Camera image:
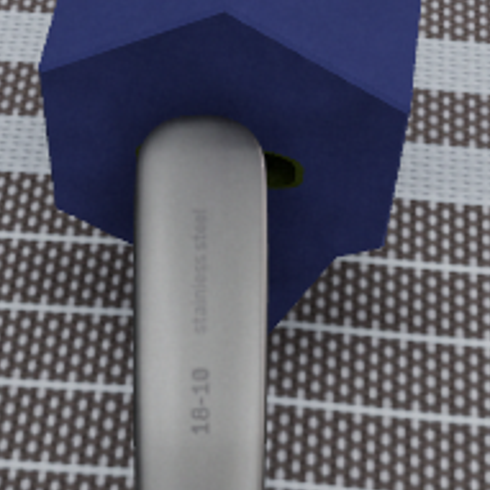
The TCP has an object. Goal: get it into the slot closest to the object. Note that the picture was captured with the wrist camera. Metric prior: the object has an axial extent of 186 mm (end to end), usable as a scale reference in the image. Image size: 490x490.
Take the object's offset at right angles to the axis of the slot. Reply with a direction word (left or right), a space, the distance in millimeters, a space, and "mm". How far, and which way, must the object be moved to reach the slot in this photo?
right 2.8 mm
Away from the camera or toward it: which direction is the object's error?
Toward the camera.
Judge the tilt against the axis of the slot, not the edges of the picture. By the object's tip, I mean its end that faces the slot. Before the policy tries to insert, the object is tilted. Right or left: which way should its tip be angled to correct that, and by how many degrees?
Right, 9 degrees
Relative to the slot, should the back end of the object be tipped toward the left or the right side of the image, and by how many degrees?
Toward the left side, 9 degrees
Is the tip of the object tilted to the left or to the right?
The tip is tilted to the left.
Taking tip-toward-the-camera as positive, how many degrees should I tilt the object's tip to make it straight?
-5 degrees
